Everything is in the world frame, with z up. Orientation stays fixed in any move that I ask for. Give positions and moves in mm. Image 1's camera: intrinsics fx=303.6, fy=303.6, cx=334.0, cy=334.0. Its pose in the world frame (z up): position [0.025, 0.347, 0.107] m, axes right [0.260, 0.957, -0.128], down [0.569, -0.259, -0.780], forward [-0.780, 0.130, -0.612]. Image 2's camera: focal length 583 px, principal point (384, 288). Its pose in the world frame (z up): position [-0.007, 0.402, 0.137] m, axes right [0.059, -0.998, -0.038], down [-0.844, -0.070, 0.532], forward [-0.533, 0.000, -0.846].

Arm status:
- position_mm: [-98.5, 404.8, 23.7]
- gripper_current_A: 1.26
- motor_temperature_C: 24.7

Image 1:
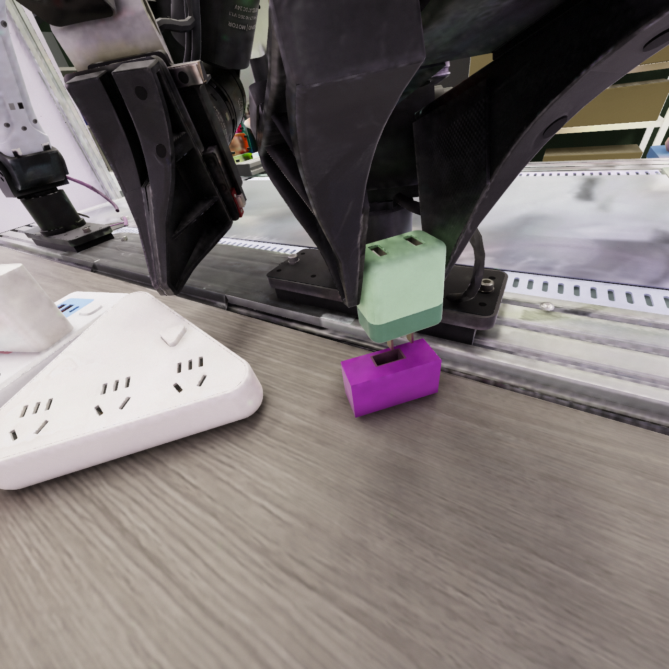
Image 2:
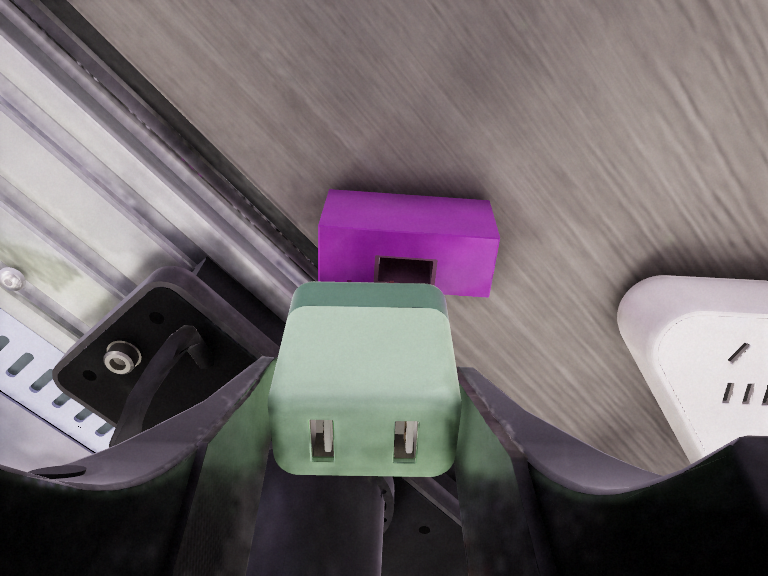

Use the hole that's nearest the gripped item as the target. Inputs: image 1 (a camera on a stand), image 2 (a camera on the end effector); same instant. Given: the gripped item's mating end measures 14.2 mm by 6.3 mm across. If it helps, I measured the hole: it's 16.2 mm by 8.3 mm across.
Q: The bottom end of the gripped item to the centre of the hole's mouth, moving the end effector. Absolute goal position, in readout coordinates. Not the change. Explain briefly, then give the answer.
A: Now at [-98.5, 404.8, 23.7]
Move by [5.4, -10.1, -2.1]
x: -98.5 + 5.4 = -93.1
y: 404.8 - 10.1 = 394.7
z: 23.7 - 2.1 = 21.6
Final answer: [-93.1, 394.7, 21.6]
